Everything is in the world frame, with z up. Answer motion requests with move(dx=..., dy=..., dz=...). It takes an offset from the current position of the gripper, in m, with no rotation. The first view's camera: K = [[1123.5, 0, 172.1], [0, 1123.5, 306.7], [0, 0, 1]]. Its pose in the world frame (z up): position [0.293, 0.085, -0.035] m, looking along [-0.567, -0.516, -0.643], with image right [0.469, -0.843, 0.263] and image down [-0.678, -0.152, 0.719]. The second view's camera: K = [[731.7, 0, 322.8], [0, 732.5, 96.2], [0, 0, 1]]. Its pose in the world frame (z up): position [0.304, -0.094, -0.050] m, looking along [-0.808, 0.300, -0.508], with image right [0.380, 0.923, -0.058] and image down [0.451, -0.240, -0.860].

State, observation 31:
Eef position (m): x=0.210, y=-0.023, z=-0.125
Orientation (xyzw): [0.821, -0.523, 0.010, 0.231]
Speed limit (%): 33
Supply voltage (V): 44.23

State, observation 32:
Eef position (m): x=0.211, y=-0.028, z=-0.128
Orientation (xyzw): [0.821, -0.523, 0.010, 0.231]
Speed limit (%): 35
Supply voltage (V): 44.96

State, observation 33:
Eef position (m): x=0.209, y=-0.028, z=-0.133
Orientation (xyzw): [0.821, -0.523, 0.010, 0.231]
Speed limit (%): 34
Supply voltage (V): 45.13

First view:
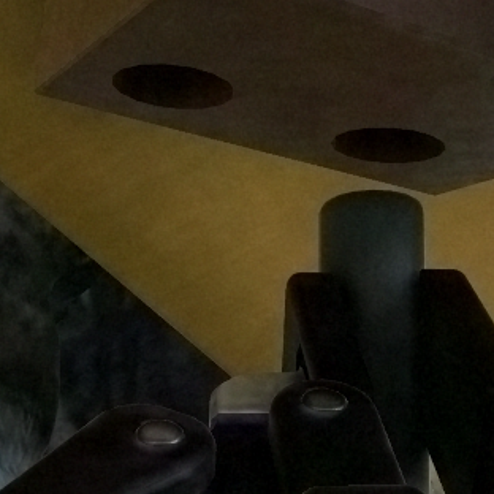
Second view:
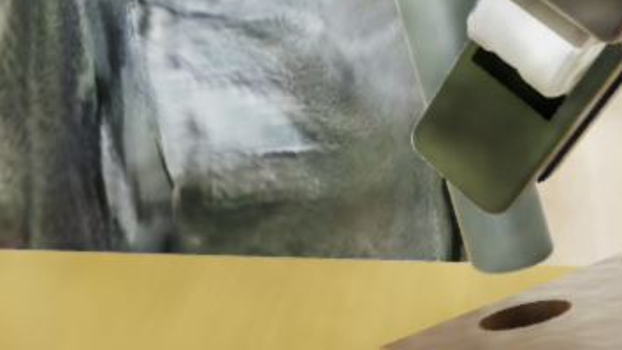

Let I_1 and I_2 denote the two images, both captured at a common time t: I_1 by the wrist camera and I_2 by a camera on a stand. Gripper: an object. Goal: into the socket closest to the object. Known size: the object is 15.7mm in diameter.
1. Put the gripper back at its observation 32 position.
move(dx=0.002, dy=0.000, dz=0.005)
